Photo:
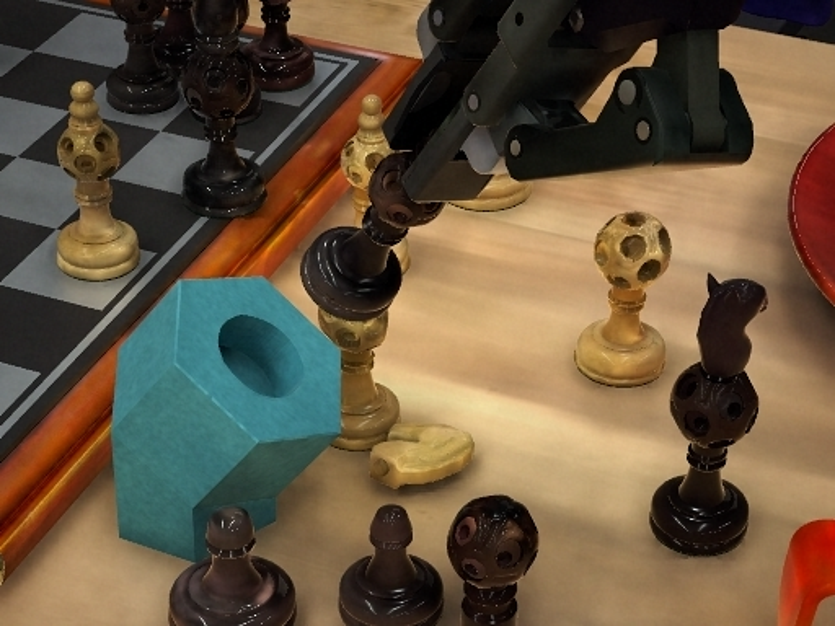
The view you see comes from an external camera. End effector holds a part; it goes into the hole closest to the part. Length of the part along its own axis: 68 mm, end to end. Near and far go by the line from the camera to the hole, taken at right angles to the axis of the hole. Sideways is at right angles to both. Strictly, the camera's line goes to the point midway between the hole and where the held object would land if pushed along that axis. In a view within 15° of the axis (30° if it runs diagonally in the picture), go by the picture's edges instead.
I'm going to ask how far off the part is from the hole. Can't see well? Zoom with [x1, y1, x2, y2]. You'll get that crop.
[80, 140, 450, 510]
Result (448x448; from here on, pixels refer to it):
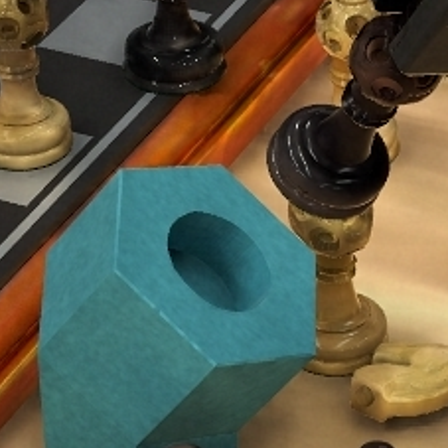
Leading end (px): [321, 171]
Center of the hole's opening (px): [219, 261]
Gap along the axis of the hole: 47.7 mm
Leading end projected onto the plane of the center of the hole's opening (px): [211, 285]

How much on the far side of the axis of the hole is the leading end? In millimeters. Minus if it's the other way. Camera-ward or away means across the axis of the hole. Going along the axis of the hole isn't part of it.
-8.7

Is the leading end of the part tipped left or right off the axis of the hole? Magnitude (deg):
Right, 6.9 degrees

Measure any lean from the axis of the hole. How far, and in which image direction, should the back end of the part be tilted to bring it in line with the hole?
6.9° to the right

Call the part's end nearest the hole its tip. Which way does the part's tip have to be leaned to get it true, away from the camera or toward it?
Toward

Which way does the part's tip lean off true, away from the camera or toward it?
Away
